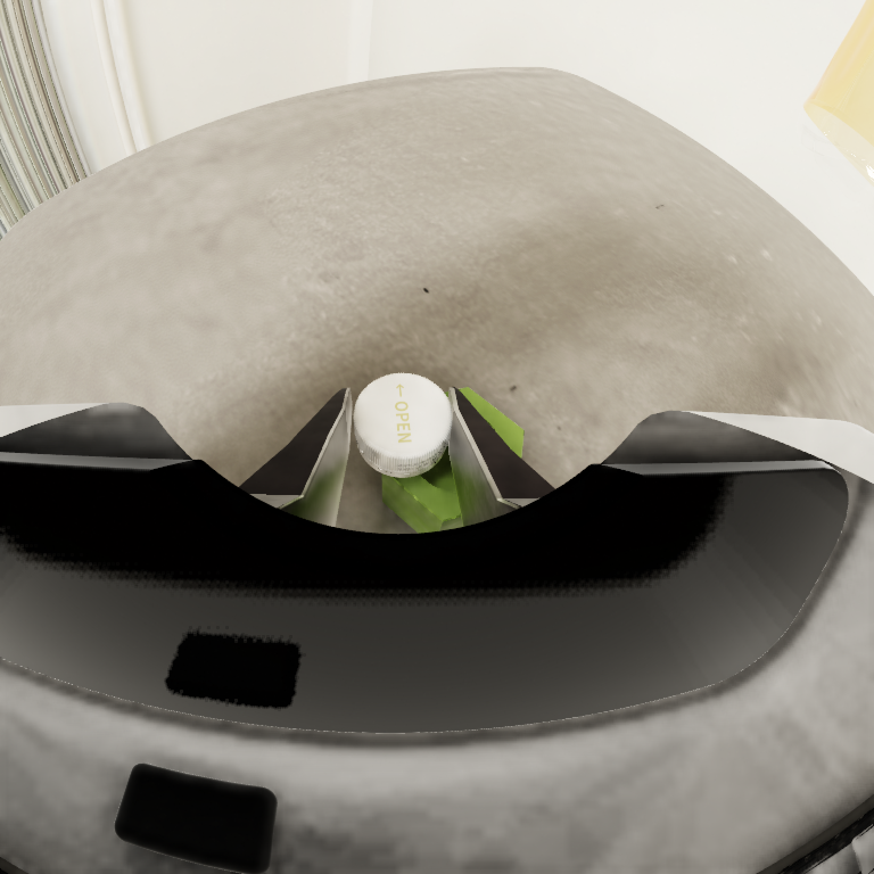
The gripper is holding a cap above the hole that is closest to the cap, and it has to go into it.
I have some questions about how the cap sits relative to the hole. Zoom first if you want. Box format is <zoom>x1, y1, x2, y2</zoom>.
<zoom>240, 250, 530, 540</zoom>
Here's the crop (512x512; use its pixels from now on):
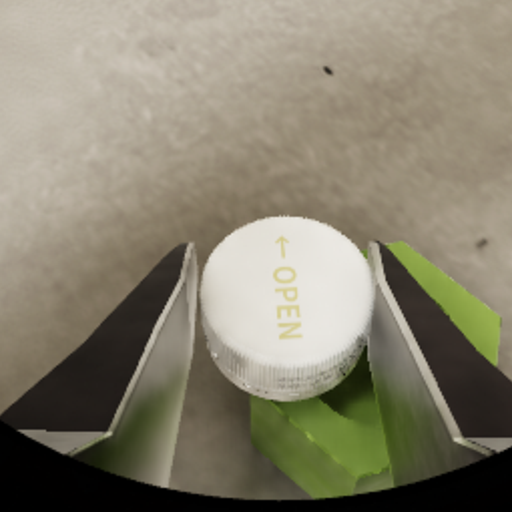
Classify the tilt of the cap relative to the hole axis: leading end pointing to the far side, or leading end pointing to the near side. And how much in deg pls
Far side, 1 degree
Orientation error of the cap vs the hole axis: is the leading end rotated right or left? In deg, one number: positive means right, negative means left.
0
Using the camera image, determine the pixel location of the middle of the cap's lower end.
[285, 326]
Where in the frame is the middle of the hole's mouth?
[382, 349]
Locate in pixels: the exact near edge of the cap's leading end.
[268, 399]
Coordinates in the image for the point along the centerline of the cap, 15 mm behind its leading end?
[288, 286]
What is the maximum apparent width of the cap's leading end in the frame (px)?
161 px
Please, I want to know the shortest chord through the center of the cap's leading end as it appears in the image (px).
143 px
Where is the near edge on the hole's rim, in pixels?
[369, 425]
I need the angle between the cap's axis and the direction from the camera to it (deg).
27 degrees
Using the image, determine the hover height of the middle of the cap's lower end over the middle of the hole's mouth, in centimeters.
0.2 cm
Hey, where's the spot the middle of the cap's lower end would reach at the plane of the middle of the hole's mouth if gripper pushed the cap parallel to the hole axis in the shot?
[285, 332]
